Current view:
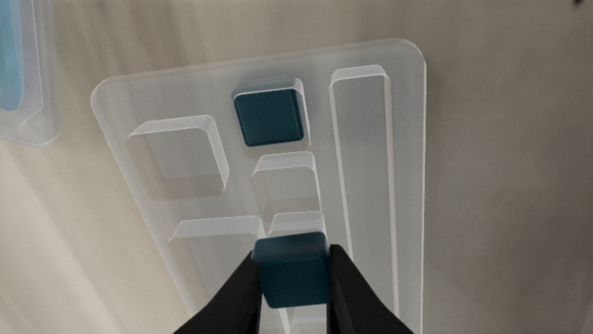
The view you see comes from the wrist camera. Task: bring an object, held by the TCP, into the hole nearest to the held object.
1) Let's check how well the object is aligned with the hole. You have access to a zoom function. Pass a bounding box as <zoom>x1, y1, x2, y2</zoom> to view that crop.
<zoom>190, 100, 400, 310</zoom>
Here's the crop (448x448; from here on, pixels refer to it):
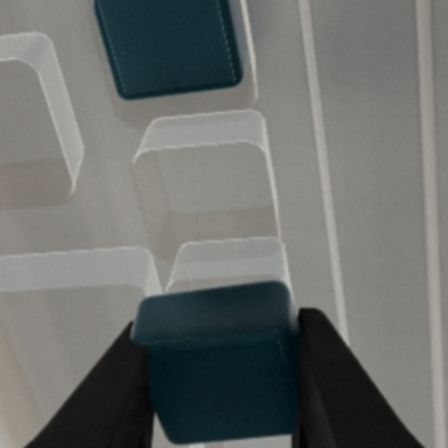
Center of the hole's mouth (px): (207, 205)
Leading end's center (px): (228, 336)
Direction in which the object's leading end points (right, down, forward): [0.06, -0.54, 0.84]
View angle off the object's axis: 46°
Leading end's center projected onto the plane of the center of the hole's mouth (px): (241, 208)
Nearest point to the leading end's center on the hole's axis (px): (186, 332)

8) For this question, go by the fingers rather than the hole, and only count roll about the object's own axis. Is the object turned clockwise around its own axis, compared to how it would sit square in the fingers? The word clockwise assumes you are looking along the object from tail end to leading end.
No

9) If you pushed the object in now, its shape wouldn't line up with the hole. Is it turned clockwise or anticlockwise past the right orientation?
It's turned anticlockwise past it.

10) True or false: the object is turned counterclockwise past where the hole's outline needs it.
True

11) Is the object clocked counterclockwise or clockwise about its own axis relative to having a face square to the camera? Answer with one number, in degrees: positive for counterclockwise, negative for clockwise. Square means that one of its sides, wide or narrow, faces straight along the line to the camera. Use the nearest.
17

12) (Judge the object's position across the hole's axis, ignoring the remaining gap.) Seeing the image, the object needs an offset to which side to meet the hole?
The left

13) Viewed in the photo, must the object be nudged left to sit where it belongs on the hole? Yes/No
Yes

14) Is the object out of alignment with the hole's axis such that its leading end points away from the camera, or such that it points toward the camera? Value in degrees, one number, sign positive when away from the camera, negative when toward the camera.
0

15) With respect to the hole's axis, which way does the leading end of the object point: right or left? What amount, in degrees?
Left, 1°
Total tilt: 1°
